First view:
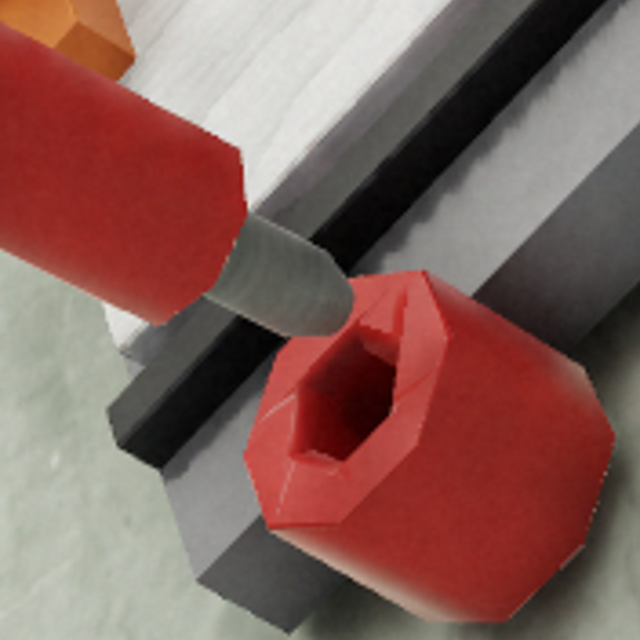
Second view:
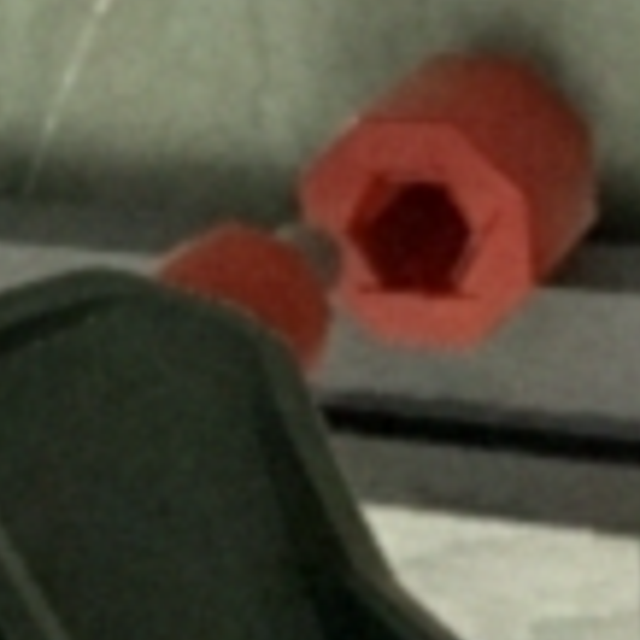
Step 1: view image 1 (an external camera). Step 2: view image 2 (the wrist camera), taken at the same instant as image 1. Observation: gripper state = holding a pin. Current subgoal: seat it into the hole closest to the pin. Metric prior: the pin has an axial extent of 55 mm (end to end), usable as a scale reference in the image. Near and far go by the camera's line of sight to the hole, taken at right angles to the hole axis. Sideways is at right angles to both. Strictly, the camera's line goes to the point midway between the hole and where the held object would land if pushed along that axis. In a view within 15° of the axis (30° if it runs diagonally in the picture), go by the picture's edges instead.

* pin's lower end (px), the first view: [337, 310]
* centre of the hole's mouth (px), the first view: [343, 398]
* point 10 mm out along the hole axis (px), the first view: [228, 329]
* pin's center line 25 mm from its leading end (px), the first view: [34, 155]
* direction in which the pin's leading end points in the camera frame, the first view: [0.79, 0.41, 0.45]
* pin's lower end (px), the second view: [320, 250]
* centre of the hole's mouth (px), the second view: [414, 234]
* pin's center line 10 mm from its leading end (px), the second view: [265, 296]
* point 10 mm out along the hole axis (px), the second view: [361, 287]
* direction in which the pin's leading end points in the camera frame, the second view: [0.39, -0.26, 0.88]
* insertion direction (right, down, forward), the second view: [0.41, -0.33, 0.85]
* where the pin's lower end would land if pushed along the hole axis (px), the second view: [349, 223]
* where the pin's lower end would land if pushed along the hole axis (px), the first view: [398, 347]
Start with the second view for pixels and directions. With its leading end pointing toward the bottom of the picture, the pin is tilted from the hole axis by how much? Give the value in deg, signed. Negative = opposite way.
1.4
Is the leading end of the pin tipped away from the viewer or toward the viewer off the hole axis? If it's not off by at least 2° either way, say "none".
away
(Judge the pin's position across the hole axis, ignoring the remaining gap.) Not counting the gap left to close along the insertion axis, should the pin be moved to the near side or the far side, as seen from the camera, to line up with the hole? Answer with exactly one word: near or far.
near
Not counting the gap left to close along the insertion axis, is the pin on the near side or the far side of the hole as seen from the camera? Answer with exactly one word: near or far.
far
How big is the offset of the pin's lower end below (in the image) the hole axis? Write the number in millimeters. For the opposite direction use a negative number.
-3.9
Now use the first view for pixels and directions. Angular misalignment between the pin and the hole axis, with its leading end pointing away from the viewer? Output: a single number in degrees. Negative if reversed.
2.8
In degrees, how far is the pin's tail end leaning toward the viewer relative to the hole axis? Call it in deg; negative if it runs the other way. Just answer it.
2.8
